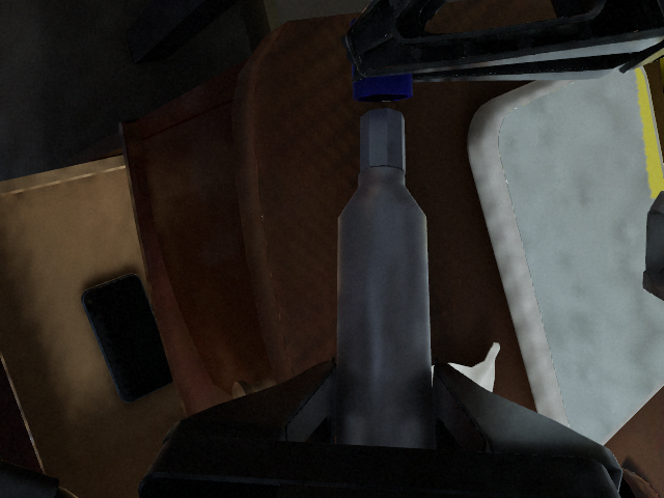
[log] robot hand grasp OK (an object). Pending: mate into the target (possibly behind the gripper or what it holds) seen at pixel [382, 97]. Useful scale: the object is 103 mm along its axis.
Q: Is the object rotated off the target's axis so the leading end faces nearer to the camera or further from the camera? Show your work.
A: If it were straight, the object would be seen about 85° from end-on
It's seen about 62° from end-on
Its rear end leans 85 - 62 = 23° nearer to the camera, so its leading end points further from the camera
Answer: further

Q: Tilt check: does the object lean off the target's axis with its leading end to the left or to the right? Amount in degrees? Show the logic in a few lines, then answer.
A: Leading end at (382, 118)
50 mm back along its center line: (384, 277)
If it were straight, that would be at (387, 278)
The difference has a component of 2.9 px to the left
At about 3.32 px/mm, that's 2.9 / 3.32 = 0.9 mm
Its rear end leans asin(0.9 / 50) = 1° that way, so its leading end points to the right
Answer: right, 1 deg
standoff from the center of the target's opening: 5.8 mm
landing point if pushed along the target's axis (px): (381, 99)
